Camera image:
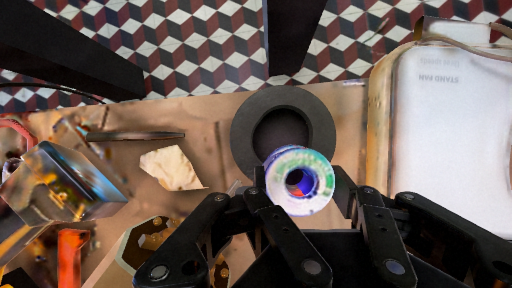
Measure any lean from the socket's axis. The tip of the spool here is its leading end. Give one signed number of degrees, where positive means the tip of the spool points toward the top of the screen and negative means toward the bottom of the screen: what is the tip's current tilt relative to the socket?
4

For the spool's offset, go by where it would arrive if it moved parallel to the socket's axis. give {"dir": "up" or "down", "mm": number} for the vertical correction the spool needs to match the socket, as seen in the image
{"dir": "up", "mm": 35.0}

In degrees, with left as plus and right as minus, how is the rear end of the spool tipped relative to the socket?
-5°

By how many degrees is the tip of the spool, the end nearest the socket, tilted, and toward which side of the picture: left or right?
5° to the left

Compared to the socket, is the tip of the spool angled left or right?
Left.

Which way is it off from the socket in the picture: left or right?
Right
